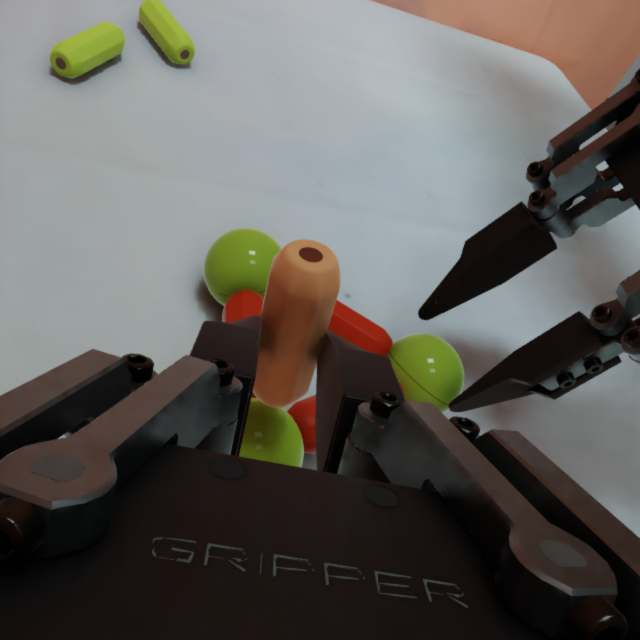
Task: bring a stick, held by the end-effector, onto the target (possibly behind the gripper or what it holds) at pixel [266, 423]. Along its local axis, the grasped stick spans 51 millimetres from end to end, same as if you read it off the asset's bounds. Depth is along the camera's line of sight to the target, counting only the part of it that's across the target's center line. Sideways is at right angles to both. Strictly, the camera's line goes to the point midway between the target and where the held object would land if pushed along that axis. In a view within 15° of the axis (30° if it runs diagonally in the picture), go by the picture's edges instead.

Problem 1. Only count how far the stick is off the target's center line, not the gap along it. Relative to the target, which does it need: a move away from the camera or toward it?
toward

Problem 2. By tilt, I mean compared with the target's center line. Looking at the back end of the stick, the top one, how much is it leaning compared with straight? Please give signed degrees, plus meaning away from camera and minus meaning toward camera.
+3°

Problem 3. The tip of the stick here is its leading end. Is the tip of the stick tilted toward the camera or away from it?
toward

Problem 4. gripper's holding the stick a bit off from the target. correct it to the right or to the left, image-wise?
to the right

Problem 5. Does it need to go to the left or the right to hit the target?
right

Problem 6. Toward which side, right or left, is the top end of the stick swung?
left
